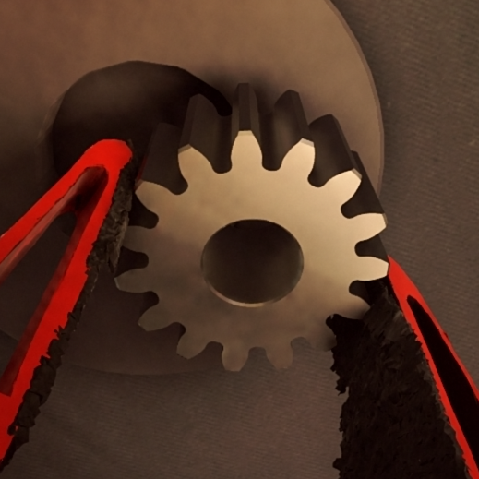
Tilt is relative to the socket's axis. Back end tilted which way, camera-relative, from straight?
Away from the camera.
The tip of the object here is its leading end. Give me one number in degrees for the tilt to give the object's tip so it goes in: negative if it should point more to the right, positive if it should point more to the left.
+2°
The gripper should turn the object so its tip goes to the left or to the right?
So the tip goes to the left.
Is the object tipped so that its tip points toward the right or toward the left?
Its tip points toward the right.
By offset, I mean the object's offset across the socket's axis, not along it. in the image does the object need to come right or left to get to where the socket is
left
